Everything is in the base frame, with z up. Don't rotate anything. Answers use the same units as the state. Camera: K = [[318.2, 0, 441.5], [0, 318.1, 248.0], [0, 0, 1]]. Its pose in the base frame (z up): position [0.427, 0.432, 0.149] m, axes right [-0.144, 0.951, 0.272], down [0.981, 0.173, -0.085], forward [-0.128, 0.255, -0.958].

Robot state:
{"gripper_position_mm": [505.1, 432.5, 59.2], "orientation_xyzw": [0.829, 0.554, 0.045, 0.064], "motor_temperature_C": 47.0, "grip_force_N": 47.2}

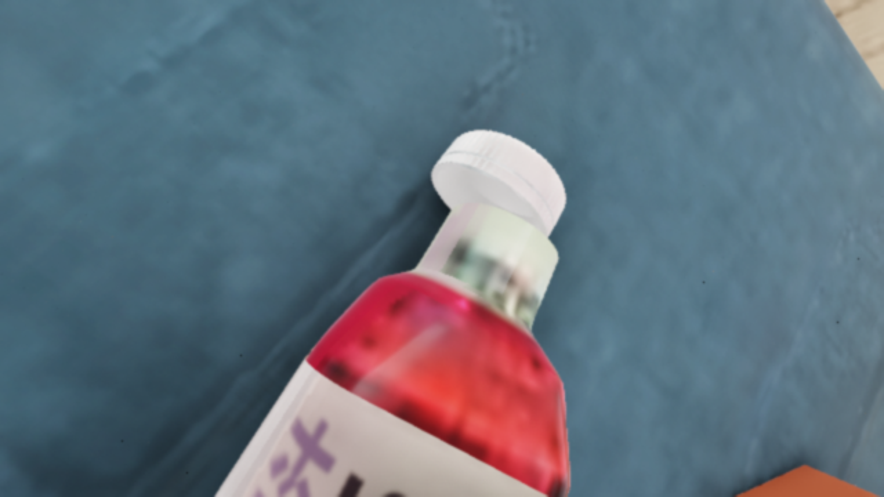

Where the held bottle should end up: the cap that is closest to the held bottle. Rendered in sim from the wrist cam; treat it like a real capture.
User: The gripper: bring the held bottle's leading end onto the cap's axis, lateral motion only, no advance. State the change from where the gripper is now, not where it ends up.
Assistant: [-3.6, -7.2, -3.1]
